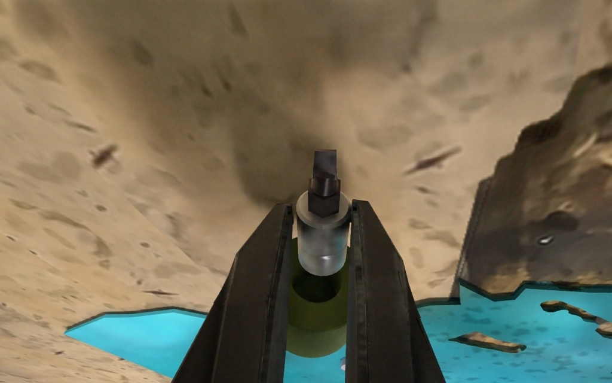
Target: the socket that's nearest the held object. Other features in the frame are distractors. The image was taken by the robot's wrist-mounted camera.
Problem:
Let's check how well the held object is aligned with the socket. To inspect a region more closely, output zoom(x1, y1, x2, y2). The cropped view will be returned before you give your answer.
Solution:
zoom(110, 30, 450, 370)
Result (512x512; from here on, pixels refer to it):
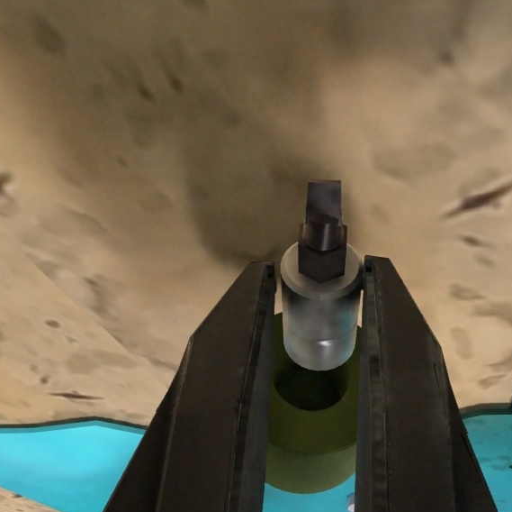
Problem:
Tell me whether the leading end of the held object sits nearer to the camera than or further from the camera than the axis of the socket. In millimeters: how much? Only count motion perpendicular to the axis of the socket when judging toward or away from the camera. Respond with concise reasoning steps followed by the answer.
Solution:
Leading end at (319, 341), socket at (310, 374)
Gap along the axis ≈ 20.8 mm
Pushed straight in, it lands at (309, 397)
Its miss has a component of 23.7 px nearer to the camera
Scale that way ≈ 4.68 px/mm
Offset = 23.7 / 4.68 = 5.1 mm
Answer: 5.1 mm nearer
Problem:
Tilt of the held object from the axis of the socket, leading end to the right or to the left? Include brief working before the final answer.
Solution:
Leading end at (319, 341)
30 mm back along its center line: (323, 210)
If it were straight, that would be at (341, 216)
The difference has a component of 18.7 px to the left
At about 7.88 px/mm, that's 18.7 / 7.88 = 2.4 mm
Its back end leans asin(2.4 / 30) = 5° that way, so its leading end points to the right
Answer: right
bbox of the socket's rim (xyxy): [271, 340, 349, 410]
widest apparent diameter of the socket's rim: 78 px
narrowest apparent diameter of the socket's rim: 70 px
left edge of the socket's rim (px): (272, 366)
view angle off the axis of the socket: 29°
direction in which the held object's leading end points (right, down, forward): [0.01, 0.67, 0.74]
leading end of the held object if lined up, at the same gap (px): (320, 315)
